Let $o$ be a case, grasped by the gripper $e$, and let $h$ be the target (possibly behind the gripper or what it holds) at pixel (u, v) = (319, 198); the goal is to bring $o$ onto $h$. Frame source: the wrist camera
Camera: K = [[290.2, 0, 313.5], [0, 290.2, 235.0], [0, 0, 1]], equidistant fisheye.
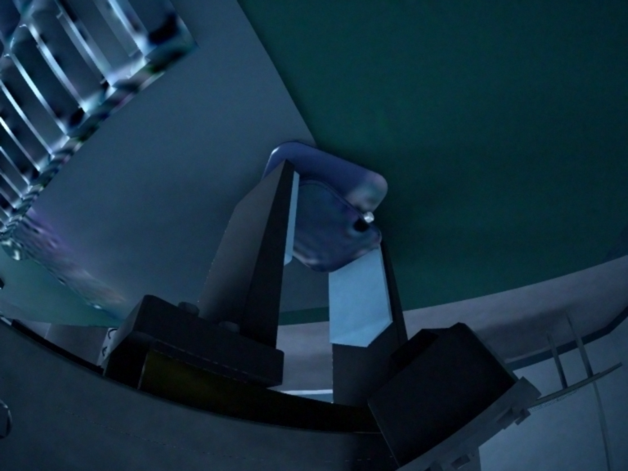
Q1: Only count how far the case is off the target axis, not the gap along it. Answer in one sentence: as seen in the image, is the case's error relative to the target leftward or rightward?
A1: Its error is rightward.
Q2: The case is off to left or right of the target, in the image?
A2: Right
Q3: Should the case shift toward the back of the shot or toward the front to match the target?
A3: Toward the front
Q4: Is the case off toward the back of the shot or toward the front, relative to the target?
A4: Toward the back
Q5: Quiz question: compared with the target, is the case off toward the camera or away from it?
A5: Away from it
